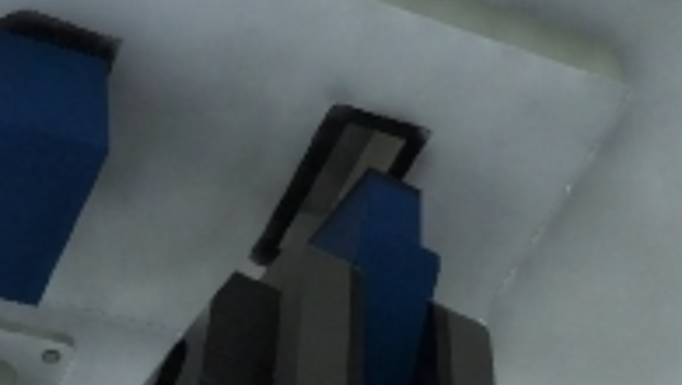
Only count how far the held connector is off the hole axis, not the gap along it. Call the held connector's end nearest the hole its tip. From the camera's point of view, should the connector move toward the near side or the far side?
Toward the far side.
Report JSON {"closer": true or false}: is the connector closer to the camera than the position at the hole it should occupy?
{"closer": true}
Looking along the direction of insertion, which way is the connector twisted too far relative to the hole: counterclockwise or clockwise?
clockwise
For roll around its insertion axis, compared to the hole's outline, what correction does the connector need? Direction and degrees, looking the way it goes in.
Counterclockwise 6°
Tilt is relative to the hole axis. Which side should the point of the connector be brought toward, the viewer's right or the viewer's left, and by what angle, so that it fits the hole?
The viewer's left, 10°
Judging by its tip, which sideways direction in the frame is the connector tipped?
Right
